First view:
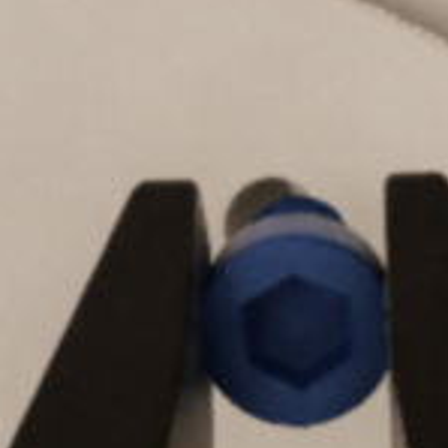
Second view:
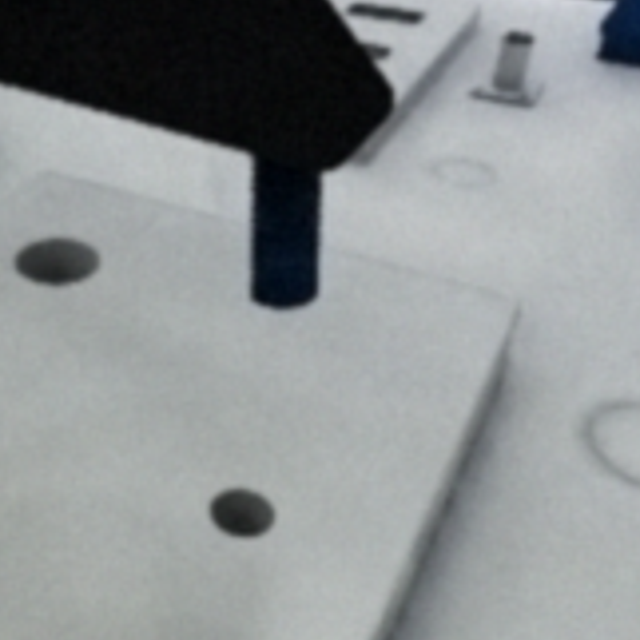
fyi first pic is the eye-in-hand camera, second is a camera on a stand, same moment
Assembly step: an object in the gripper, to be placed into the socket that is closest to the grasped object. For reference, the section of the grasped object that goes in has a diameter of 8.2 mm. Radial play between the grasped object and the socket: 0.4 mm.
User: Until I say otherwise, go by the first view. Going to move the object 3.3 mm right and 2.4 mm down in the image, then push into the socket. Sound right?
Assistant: No. Tilt the object's back end 9° right and 4° up in the image, pivoting on its leading end. Then make that move, and guide it straight in.
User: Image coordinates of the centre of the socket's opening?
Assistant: [272, 225]
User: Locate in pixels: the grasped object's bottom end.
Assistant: [298, 246]
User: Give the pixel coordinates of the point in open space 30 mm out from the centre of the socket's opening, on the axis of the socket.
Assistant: [328, 267]
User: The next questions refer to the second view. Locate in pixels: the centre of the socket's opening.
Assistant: [242, 512]
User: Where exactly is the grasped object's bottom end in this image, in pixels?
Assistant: [284, 295]
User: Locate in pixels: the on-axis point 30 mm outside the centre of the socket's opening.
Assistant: [262, 344]
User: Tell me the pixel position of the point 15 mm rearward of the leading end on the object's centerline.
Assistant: [286, 180]
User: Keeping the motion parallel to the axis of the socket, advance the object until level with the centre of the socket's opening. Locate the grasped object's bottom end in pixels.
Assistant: [258, 496]
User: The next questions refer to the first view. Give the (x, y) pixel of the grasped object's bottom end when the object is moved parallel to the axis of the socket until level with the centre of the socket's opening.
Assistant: [237, 201]
